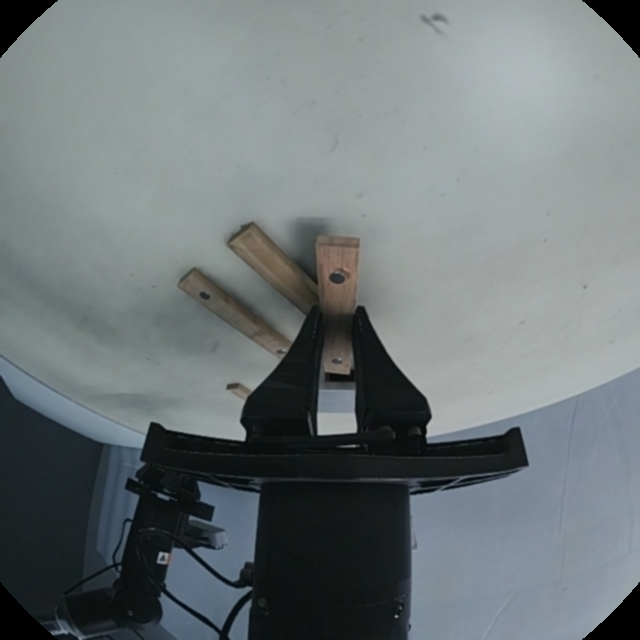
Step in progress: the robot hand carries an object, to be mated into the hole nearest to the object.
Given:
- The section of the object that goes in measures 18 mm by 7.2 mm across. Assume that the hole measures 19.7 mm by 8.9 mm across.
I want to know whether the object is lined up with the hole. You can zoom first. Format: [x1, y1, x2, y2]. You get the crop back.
[290, 280, 390, 380]
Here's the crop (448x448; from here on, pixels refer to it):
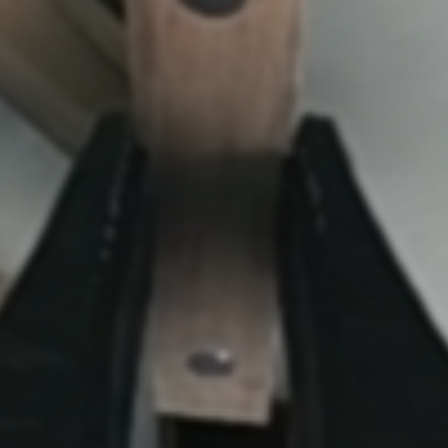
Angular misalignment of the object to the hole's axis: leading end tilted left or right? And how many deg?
0°
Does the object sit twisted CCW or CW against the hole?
It sits twisted 7° CW.
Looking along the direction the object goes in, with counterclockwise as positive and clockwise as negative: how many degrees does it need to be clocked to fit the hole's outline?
7°
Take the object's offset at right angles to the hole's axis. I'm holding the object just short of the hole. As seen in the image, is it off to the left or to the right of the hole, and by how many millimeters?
To the left, 3.3 mm
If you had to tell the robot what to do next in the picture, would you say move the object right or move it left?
I'd say move it right.
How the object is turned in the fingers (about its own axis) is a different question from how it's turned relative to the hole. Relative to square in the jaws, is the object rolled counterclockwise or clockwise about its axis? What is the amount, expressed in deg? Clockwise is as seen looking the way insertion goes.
Clockwise, 7°
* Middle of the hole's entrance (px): (232, 428)
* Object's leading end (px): (212, 398)
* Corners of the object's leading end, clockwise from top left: (160, 371), (271, 383), (266, 424), (153, 411)
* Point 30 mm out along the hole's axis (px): (237, 334)
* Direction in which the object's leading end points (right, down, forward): [0.05, 0.61, 0.79]
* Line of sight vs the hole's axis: 26°
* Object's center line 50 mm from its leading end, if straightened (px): (215, 211)
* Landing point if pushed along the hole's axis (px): (212, 417)
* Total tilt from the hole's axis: 0°
